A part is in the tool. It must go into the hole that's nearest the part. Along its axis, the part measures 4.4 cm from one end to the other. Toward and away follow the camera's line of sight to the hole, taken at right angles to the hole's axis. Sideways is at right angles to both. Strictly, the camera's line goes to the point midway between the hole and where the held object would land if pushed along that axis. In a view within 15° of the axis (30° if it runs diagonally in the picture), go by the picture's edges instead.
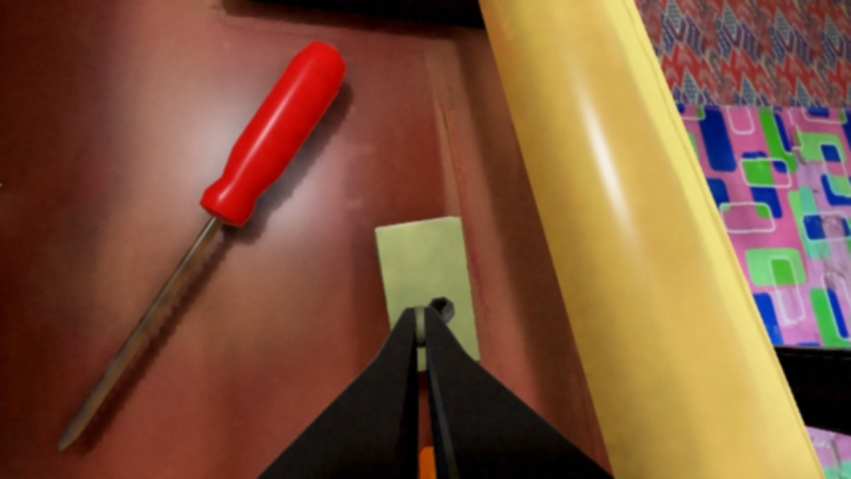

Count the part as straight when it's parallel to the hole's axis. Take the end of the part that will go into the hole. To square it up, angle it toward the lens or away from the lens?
Toward the lens
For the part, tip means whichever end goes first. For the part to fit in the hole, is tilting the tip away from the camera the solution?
No
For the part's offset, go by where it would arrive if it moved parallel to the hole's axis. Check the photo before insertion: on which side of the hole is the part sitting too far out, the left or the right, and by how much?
The left, 7.7 mm
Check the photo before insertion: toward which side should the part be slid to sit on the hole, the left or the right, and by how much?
The right, 7.7 mm
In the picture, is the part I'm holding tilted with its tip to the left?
No
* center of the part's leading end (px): (420, 314)
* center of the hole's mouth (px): (440, 310)
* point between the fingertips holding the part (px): (420, 323)
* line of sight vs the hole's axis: 18°
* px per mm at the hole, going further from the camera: 2.5
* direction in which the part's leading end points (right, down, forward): [-0.02, 0.02, 1.00]
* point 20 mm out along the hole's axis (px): (449, 327)
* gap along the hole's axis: 0.7 mm
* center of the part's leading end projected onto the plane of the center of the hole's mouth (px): (420, 314)
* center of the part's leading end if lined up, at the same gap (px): (440, 311)
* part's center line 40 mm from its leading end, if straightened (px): (433, 355)
